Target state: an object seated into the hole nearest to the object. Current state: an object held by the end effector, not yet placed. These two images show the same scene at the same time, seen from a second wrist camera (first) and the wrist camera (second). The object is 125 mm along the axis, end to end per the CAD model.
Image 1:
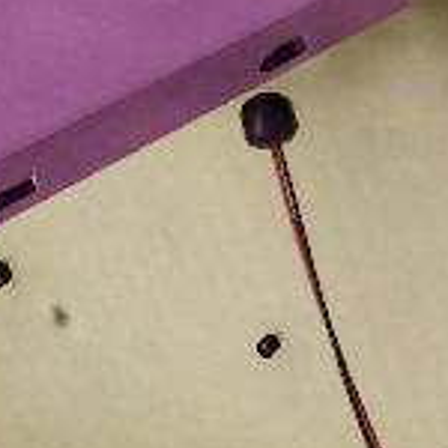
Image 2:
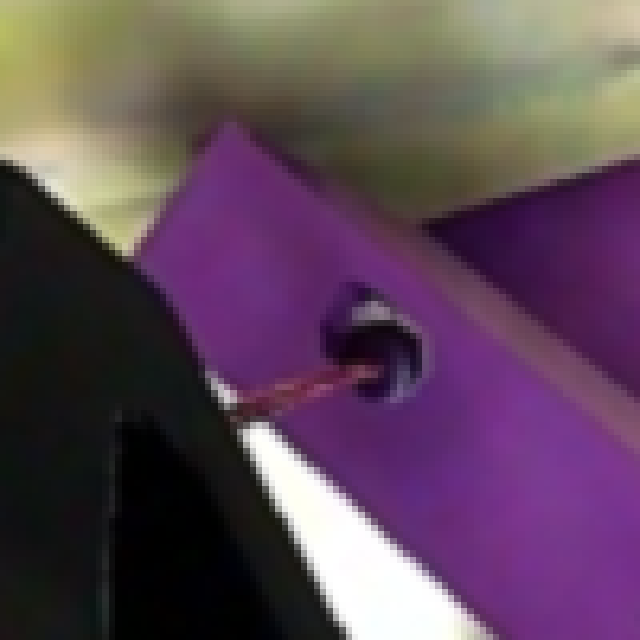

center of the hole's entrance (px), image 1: [286, 52]
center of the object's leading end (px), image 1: [264, 101]
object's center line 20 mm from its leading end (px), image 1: [315, 261]
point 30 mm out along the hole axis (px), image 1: [436, 260]
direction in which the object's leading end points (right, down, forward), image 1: [-0.31, -0.86, 0.40]
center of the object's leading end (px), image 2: [391, 352]
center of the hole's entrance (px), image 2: [356, 331]
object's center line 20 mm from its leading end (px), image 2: [315, 373]
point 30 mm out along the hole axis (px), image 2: [143, 240]
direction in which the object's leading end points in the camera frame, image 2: [0.28, -0.05, 0.96]
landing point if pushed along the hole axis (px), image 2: [412, 361]
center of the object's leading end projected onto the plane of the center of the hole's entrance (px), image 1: [246, 76]
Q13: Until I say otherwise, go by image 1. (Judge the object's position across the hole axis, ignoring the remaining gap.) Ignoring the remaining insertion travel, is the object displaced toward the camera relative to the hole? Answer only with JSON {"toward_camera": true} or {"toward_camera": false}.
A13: {"toward_camera": true}
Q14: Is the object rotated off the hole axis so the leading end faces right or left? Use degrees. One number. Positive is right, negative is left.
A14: 15
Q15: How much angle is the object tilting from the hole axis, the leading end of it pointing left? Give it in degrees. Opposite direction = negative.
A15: -15
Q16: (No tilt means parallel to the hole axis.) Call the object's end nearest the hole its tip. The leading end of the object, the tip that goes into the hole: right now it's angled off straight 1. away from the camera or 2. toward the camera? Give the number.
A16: 1
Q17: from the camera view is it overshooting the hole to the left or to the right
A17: to the left
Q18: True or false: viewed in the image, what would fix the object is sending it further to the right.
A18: True
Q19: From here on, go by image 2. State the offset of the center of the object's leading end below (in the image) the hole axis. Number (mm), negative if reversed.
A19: 0.5
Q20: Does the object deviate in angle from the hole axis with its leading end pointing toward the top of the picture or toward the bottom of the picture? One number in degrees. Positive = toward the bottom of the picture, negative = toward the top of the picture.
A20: -9
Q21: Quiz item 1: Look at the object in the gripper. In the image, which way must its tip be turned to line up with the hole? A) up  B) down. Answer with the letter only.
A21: B
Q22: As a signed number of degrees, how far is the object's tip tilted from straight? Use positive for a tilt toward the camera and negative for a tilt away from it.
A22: -17°
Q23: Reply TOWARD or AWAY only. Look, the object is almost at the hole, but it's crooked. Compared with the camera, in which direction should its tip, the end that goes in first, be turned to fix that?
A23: TOWARD
